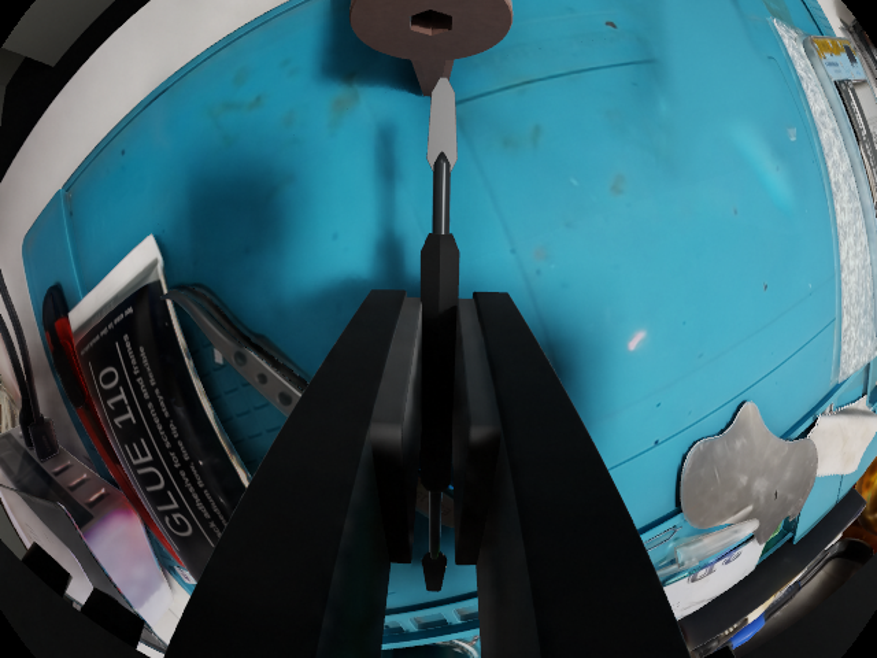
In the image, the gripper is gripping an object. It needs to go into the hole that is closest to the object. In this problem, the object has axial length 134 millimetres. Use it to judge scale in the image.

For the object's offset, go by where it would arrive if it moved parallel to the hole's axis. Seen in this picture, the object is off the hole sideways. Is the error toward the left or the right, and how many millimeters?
Toward the right, 2.3 mm
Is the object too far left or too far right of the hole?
right
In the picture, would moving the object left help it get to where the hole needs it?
Yes
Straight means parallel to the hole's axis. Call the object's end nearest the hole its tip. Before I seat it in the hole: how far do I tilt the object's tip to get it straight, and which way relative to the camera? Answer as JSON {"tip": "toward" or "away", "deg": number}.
{"tip": "away", "deg": 8}
